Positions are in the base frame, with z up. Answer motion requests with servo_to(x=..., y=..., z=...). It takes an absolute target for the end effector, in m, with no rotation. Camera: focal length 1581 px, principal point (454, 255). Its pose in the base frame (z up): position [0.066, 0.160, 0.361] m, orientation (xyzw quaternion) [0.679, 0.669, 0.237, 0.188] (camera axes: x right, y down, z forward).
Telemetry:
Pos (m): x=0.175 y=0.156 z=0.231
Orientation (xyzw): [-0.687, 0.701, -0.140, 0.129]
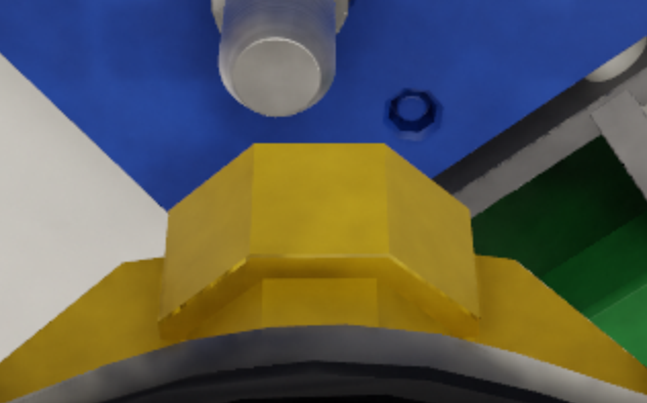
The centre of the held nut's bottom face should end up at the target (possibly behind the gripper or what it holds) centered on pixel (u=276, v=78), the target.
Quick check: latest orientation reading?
[-0.687, 0.701, -0.140, 0.129]
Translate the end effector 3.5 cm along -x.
servo_to(x=0.140, y=0.156, z=0.231)
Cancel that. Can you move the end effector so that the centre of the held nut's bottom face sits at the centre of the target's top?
servo_to(x=0.172, y=0.150, z=0.194)
